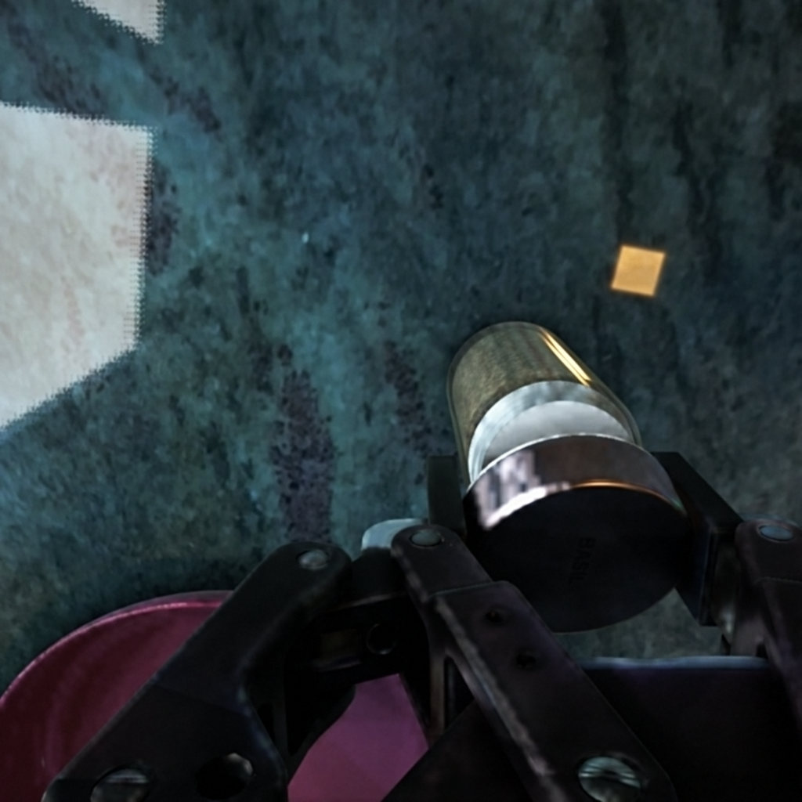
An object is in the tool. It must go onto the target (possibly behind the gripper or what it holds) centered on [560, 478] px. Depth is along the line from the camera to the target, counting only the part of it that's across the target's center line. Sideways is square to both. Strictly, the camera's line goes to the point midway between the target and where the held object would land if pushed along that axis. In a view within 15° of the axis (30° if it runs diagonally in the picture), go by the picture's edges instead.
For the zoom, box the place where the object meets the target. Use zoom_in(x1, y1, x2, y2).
zoom_in(340, 330, 770, 760)
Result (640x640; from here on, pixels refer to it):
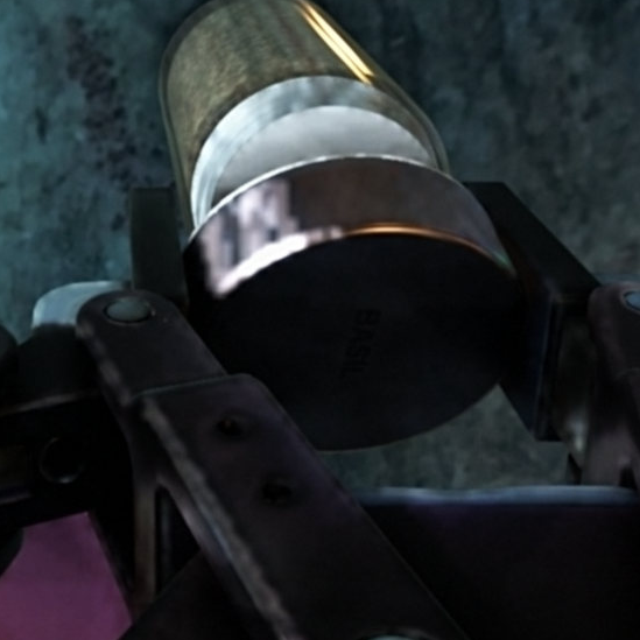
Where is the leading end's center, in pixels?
(332, 274)
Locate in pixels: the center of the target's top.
(328, 220)
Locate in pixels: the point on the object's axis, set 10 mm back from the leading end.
(348, 329)
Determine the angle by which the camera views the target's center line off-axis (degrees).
25
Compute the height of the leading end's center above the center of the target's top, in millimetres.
17.5
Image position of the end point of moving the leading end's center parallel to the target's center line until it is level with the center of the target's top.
(310, 225)
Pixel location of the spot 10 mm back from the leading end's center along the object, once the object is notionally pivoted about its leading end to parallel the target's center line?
(347, 308)
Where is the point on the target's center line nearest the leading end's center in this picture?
(352, 269)
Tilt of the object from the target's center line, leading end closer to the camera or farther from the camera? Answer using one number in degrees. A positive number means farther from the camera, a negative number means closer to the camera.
-19
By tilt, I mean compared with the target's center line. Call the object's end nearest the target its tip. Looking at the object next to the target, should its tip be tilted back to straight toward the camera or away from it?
Its tip should be tilted back away from the camera.
